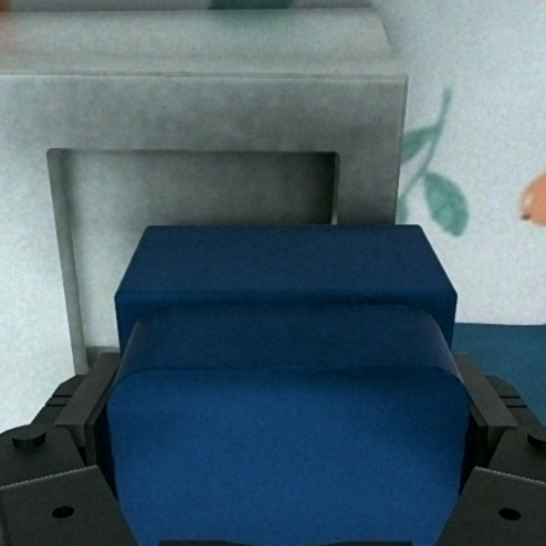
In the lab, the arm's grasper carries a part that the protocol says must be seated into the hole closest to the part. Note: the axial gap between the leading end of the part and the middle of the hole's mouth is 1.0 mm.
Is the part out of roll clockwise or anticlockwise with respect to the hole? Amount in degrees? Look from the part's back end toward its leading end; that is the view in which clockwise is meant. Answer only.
Anticlockwise, 1.0°

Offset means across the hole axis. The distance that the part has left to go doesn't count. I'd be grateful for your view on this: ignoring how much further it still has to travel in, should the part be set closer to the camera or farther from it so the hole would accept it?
closer

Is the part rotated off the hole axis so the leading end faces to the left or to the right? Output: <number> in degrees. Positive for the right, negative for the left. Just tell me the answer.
0.2

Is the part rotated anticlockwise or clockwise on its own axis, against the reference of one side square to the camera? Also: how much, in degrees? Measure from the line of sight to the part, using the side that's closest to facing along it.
Clockwise, 1.5°

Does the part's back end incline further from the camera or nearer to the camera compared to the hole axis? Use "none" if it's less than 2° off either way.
none
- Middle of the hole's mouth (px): [198, 282]
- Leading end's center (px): [283, 343]
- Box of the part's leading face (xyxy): [144, 222, 421, 448]
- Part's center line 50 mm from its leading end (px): [286, 478]
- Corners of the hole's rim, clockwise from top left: [45, 148], [340, 151], [327, 396], [77, 394]
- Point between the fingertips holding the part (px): [285, 397]
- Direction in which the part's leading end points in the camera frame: [-0.01, -0.43, 0.90]
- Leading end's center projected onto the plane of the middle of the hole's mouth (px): [283, 341]
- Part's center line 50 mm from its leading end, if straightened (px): [287, 482]
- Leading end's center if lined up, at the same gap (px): [198, 284]
